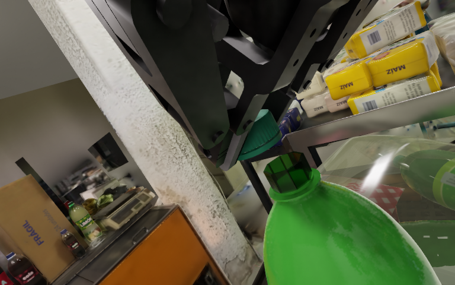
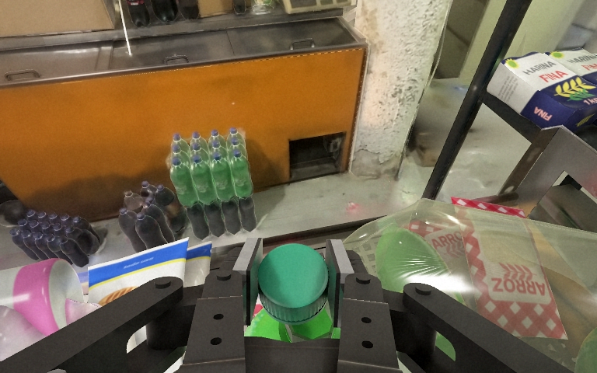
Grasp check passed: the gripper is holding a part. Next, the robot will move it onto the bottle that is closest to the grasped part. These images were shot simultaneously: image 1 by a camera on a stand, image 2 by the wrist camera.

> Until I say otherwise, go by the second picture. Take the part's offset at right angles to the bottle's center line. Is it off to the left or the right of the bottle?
left
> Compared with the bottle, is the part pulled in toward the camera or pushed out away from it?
Pushed out
